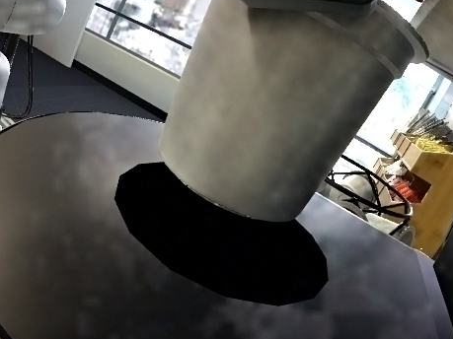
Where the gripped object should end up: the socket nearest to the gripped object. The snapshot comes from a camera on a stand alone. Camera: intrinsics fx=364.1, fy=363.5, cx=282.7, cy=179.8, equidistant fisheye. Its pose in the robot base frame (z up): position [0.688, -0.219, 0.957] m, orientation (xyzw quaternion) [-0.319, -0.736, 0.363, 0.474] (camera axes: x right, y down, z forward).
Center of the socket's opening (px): (226, 221)
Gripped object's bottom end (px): (227, 180)
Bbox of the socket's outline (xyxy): [116, 162, 327, 306]
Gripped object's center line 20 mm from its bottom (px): (267, 103)
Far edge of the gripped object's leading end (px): (238, 162)
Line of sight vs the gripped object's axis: 70°
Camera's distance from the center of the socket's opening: 8.9 cm
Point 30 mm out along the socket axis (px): (284, 110)
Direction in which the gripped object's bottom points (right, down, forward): [-0.47, 0.84, 0.26]
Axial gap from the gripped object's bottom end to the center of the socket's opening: 10 mm
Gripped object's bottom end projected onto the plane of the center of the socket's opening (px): (210, 215)
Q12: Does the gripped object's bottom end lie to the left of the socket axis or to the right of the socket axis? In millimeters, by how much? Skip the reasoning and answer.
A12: 4 mm left
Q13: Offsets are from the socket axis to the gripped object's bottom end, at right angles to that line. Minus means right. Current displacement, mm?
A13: 4 mm
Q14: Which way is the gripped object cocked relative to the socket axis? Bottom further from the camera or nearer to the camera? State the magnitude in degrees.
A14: 1° nearer
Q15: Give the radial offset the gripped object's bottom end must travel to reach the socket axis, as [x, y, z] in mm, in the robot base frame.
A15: [-2.2, 3.6, 0.0]
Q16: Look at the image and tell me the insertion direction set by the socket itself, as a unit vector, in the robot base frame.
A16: [0.00, 0.00, -1.00]
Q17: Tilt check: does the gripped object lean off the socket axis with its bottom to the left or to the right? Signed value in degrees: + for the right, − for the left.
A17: 0
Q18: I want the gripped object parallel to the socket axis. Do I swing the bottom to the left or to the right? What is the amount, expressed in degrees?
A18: 0°
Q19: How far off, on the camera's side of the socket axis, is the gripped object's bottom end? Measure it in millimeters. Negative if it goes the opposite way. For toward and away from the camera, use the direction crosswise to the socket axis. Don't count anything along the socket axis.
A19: 1
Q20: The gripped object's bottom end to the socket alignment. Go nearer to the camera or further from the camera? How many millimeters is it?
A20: 1 mm further
